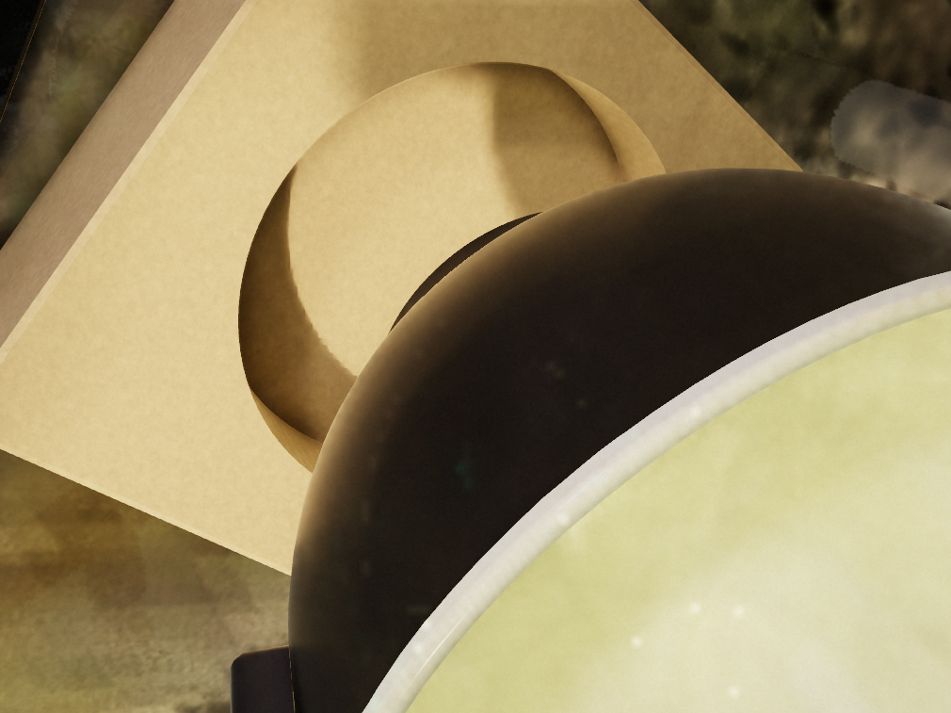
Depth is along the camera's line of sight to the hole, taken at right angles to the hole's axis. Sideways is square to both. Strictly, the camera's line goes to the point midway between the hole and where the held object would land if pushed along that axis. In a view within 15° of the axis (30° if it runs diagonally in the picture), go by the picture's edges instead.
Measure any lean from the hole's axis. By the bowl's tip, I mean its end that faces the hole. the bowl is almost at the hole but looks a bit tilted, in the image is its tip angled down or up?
its tip is angled up.
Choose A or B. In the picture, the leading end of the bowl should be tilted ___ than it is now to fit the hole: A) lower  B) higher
A
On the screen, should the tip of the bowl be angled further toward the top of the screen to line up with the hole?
No
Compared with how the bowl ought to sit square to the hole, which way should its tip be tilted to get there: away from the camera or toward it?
Away from the camera
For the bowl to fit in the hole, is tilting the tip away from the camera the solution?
Yes
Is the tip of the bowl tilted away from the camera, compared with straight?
No
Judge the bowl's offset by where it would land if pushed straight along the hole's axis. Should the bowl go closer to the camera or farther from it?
Farther
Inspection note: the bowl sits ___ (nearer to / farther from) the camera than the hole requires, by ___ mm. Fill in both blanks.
Nearer to, 12 mm
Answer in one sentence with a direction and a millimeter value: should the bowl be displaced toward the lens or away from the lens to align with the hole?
It should be displaced 12 mm away from the lens.
